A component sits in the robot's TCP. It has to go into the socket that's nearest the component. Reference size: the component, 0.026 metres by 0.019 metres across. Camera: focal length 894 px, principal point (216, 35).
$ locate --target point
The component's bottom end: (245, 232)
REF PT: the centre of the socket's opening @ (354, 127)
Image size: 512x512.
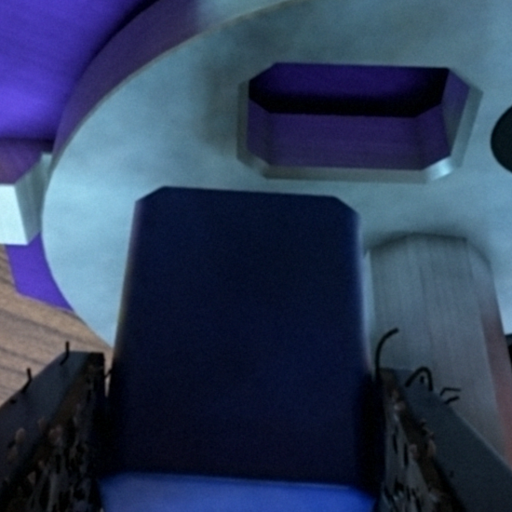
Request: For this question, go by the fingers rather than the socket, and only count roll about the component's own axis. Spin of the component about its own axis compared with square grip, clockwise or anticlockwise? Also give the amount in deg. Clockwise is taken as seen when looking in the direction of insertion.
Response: 1.0 degrees clockwise
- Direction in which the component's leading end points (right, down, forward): [0.06, -0.70, 0.71]
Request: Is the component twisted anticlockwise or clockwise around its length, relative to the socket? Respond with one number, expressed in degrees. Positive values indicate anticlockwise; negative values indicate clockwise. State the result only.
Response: -1.5
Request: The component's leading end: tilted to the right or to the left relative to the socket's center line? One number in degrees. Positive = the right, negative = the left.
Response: 0.8
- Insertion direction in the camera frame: [0.04, -0.69, 0.72]
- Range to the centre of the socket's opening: 11.6 cm
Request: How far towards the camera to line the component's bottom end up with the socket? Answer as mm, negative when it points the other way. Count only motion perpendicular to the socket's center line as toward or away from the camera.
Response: 3.5
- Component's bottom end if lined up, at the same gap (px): (361, 213)
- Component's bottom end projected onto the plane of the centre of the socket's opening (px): (247, 146)
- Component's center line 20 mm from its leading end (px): (239, 394)
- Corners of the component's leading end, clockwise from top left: (135, 178), (363, 191), (343, 279), (141, 267)
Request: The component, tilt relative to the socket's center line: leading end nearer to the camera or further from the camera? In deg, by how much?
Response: 0.5 degrees nearer
